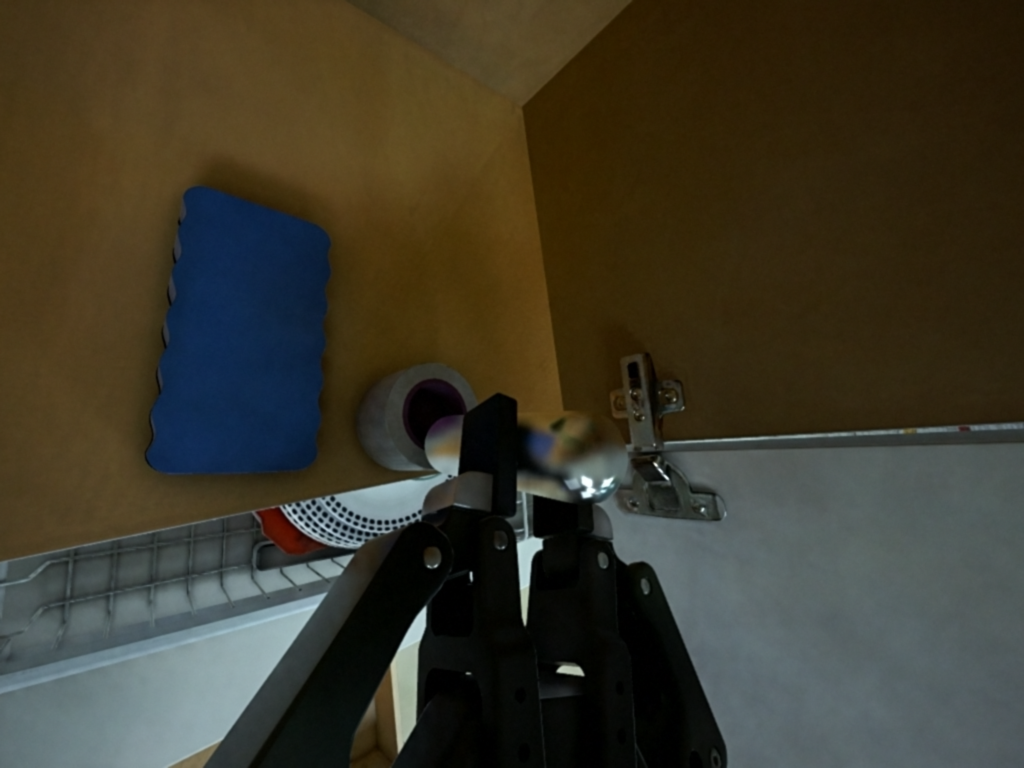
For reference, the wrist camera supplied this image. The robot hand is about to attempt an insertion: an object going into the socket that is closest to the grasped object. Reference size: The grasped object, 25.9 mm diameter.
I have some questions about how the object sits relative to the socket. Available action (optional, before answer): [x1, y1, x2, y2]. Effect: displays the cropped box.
[340, 320, 610, 590]
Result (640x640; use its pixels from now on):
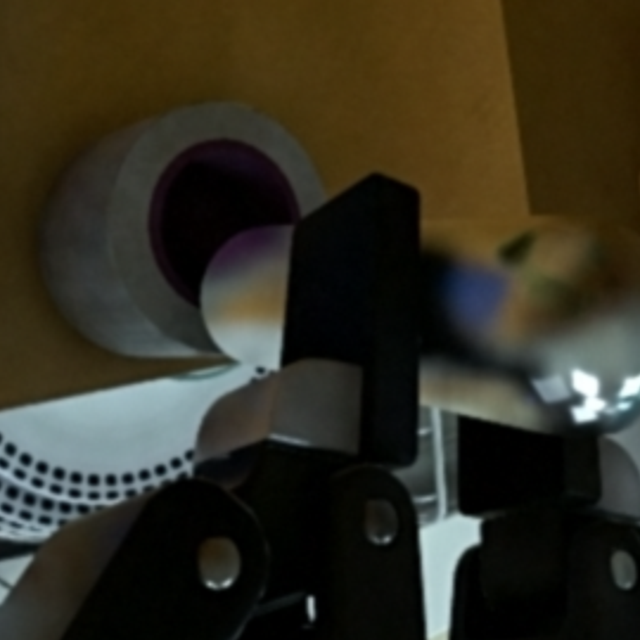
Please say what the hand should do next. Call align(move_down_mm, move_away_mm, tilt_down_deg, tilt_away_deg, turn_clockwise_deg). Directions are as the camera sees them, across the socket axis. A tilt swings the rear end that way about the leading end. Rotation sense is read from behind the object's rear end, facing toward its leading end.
align(-14.2, 1.0, -4, 8, 0)
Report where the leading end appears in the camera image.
(262, 295)
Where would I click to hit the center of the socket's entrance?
(229, 225)
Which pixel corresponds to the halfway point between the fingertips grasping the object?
(439, 236)
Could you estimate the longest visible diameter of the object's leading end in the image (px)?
138 px
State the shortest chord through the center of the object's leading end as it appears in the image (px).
122 px
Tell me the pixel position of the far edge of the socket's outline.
(291, 218)
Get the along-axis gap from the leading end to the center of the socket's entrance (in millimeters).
10.1 mm
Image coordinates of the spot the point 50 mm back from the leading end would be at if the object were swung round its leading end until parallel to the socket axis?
(444, 279)
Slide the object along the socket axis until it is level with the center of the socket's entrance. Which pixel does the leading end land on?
(233, 297)
